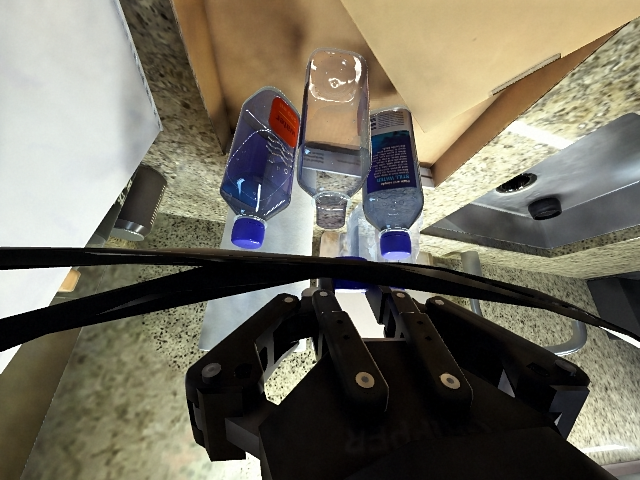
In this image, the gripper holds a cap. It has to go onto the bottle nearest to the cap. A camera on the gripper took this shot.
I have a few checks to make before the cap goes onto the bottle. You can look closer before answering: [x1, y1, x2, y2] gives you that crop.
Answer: [290, 200, 400, 310]
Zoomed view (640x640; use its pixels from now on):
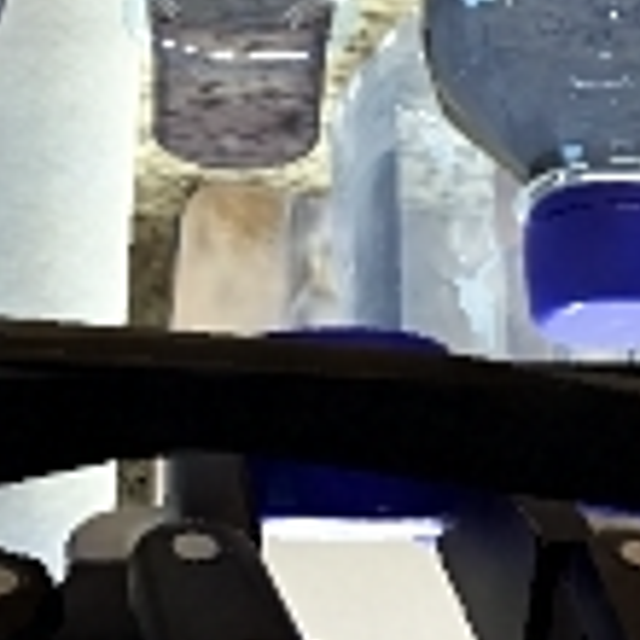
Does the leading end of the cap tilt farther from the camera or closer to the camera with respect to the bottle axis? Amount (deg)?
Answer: Closer, 6°
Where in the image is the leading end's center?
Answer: x=335, y=351
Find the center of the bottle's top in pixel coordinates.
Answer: x=236, y=135
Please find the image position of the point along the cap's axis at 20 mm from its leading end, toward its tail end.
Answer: x=338, y=514
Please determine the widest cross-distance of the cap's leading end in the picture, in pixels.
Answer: 235 px
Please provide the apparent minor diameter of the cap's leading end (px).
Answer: 48 px
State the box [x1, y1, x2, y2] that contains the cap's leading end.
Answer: [219, 326, 454, 373]
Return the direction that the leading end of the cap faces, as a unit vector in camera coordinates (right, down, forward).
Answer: [0.02, -0.96, 0.29]
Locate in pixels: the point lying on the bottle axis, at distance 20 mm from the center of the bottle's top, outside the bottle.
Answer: x=232, y=272
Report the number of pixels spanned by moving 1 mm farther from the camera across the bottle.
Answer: 3.3
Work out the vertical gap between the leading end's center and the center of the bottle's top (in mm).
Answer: 31.3 mm
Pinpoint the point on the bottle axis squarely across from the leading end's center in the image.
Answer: x=229, y=355
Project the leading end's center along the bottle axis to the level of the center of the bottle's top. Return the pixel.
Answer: x=334, y=128
